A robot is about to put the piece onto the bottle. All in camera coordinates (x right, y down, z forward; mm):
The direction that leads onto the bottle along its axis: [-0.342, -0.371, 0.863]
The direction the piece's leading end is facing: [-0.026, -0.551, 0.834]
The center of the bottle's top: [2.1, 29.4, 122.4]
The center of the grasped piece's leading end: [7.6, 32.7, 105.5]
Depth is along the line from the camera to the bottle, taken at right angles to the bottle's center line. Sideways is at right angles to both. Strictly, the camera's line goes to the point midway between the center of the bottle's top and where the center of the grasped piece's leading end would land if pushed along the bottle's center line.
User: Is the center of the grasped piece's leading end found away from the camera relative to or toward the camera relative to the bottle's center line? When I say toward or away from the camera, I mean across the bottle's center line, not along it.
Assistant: Toward
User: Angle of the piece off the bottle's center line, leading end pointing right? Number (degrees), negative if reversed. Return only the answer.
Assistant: 21
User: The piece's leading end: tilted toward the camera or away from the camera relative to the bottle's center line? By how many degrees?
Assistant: Toward, 1°
